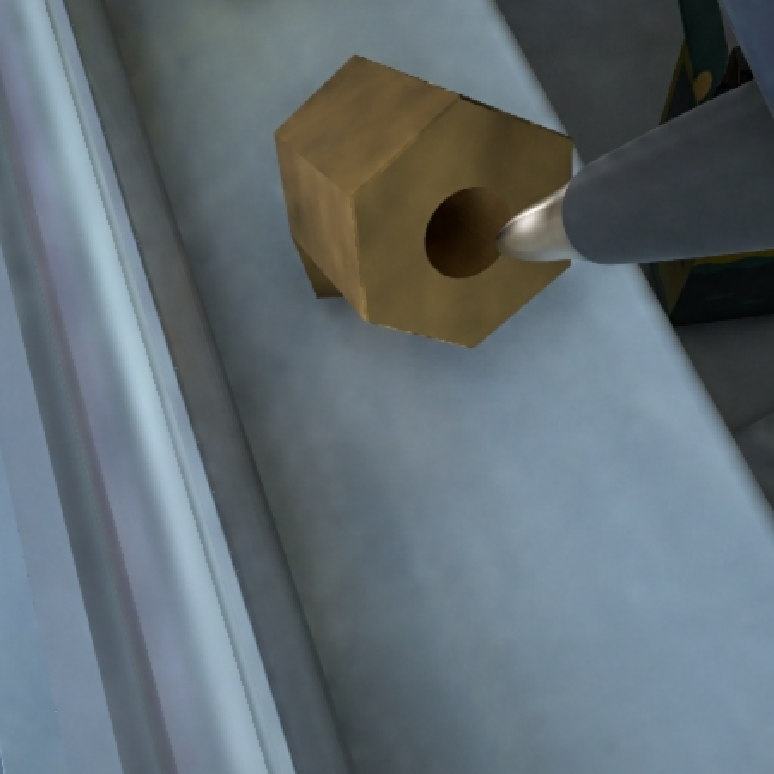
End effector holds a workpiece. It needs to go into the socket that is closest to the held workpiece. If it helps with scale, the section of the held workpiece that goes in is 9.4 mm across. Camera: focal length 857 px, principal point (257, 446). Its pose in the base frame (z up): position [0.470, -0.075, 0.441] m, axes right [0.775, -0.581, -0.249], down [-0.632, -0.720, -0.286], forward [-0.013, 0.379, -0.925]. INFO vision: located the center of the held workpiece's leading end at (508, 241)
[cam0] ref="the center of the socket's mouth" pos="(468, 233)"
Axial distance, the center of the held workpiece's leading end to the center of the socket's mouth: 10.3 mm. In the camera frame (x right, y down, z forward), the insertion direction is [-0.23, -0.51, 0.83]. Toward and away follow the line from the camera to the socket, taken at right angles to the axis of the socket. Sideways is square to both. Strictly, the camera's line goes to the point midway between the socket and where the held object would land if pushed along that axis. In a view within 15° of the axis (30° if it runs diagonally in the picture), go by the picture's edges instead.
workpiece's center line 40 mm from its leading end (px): (726, 177)
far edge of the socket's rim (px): (500, 255)
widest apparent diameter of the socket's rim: 98 px
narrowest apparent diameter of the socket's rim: 78 px
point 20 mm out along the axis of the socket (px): (543, 286)
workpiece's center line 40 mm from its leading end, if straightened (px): (732, 389)
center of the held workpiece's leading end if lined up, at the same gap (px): (503, 258)
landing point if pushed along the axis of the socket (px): (471, 218)
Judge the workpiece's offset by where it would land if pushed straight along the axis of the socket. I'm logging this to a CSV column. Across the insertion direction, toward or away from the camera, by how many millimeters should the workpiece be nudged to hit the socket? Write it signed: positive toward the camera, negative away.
-0.9
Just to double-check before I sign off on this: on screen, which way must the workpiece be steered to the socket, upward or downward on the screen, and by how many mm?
Downward, 1.9 mm
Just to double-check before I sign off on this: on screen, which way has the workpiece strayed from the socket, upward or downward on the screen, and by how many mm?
Upward, 1.9 mm
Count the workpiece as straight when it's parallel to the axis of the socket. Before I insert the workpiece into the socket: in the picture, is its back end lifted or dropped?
Lifted
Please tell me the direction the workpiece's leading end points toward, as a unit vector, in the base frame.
[-0.04, 0.53, -0.85]
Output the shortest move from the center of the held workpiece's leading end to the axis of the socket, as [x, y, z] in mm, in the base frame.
[-1.3, -0.8, -1.4]
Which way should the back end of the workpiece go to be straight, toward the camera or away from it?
Away from the camera, by 18°.
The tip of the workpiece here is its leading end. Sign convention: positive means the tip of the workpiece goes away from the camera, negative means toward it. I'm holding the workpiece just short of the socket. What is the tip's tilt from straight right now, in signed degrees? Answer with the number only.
18
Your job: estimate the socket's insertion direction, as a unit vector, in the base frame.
[0.13, 0.81, -0.57]
